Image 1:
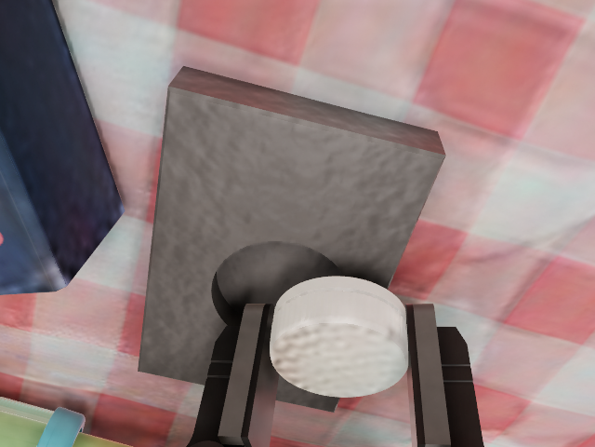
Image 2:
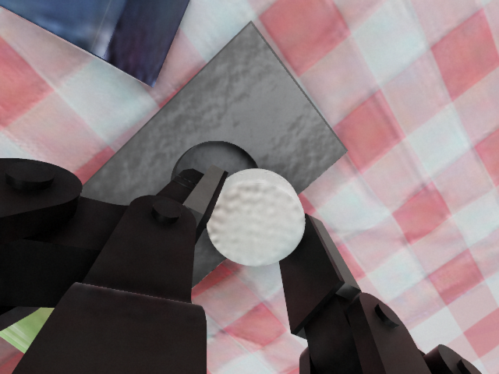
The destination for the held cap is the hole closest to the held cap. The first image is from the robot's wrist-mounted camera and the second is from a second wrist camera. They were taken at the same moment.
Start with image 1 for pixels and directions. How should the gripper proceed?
Swing the held cap's tail end 10° nearer to the camera, pivoting on its leading end. Shift the held cap 17.0 mm to the left and 3.1 mm further from the camera. Then push it straight in.
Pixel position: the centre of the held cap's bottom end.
(340, 319)
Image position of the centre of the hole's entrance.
(280, 298)
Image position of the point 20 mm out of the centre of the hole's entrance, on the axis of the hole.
(273, 349)
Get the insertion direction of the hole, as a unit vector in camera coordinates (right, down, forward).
[0.07, -0.55, 0.83]
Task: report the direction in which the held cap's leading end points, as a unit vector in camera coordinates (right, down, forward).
[0.09, -0.68, 0.72]
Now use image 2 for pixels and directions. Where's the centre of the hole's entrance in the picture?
(217, 187)
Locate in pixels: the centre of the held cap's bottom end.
(255, 210)
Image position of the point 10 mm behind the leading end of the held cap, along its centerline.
(255, 222)
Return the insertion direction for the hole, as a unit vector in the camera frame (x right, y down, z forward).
[-0.11, -0.23, 0.97]
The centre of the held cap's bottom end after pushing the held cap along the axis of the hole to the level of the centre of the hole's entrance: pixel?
(252, 203)
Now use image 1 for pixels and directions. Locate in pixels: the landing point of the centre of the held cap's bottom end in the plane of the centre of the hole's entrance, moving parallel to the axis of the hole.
(340, 294)
